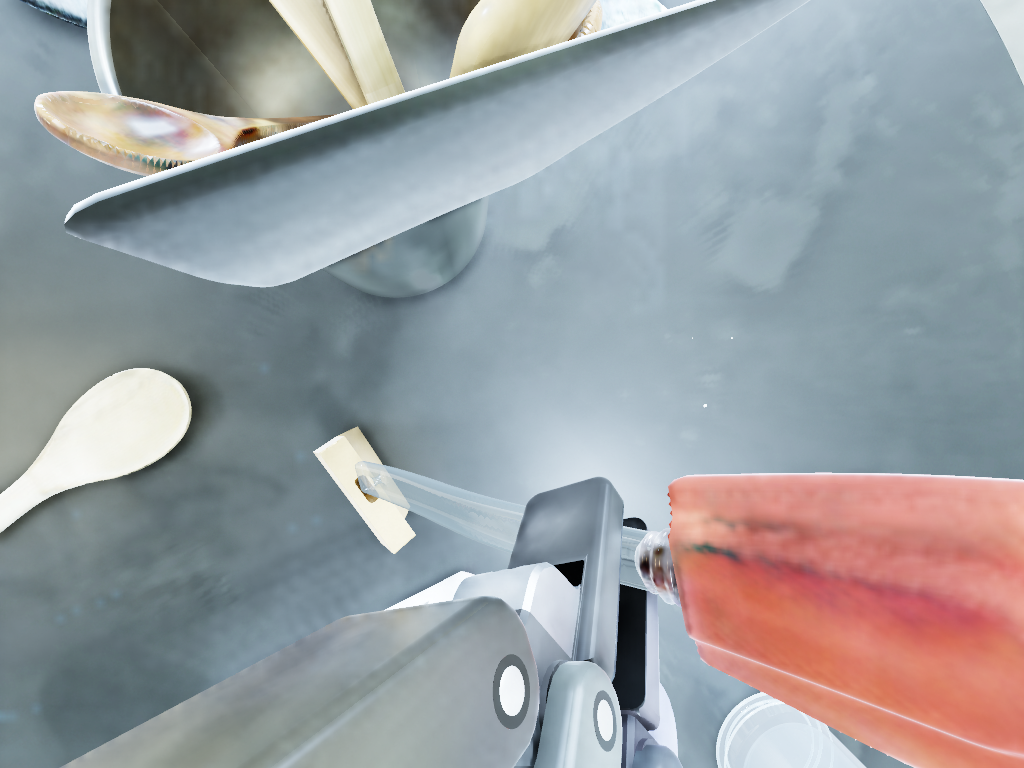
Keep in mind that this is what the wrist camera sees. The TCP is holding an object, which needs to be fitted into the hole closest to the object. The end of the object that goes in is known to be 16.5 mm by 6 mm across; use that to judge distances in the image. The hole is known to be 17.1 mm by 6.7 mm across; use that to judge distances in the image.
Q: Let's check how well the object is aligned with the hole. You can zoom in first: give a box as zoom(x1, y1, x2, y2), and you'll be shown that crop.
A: zoom(300, 410, 420, 530)
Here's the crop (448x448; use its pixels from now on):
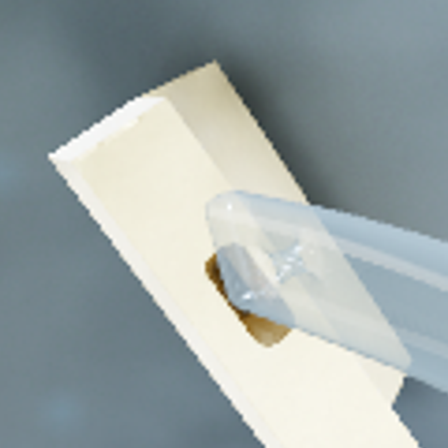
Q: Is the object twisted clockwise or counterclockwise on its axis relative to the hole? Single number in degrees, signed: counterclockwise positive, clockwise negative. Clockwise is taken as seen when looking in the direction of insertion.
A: -18
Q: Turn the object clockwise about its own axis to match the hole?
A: no
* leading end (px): (232, 246)
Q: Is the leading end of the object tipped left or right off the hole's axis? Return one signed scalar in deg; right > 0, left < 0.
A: -8
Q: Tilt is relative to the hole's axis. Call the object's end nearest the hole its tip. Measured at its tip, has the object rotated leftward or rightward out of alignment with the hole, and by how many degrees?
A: Leftward, 8°
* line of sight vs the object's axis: 20°
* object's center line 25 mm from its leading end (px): (301, 264)
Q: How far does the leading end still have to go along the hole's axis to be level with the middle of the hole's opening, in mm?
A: Unclear when looking along the axis: roughly 14 to 41 mm. A side view would help.
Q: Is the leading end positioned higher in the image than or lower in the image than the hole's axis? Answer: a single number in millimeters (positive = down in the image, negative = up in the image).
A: -8.8
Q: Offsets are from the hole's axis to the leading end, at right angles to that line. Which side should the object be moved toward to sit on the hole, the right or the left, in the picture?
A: right
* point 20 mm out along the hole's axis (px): (281, 309)
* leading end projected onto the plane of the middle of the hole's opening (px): (204, 237)
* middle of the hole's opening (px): (250, 294)
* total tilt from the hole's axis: 8°
